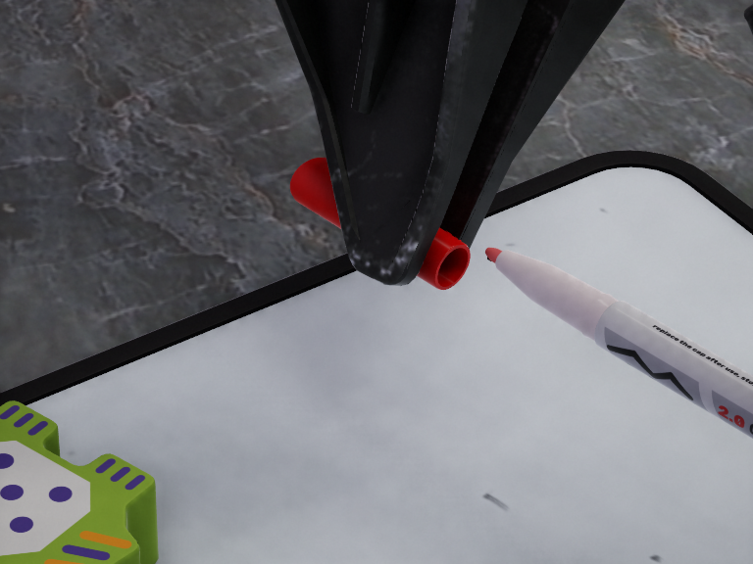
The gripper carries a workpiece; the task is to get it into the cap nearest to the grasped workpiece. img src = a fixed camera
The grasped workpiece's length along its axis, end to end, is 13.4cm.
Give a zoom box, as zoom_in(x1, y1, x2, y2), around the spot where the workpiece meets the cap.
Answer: zoom_in(380, 130, 600, 350)
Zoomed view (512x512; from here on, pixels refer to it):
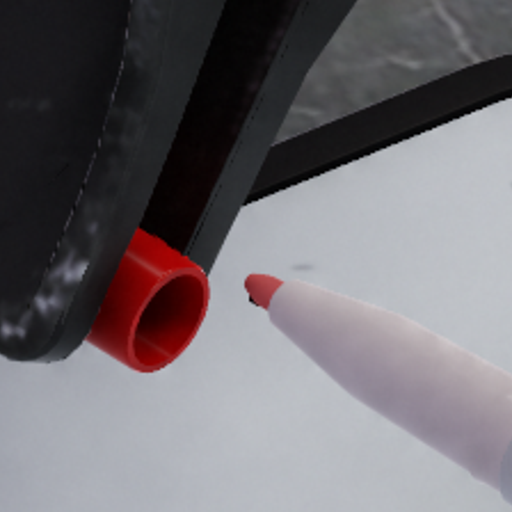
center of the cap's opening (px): (168, 320)
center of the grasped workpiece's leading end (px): (247, 280)
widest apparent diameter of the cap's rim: 102 px
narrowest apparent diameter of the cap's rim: 53 px
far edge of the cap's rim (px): (191, 334)
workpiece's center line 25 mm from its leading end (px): (467, 410)
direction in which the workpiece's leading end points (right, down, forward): [-0.71, -0.44, 0.55]
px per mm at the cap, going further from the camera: 6.1
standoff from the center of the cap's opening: 5.7 mm
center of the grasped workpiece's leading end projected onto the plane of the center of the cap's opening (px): (198, 249)
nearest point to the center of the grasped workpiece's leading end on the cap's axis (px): (217, 350)
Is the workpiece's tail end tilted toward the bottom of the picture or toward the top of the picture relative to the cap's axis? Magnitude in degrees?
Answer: up, 1 degree
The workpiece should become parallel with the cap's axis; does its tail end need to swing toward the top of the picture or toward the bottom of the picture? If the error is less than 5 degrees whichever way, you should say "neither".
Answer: neither
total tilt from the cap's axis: 1 degree
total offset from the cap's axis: 6.8 mm
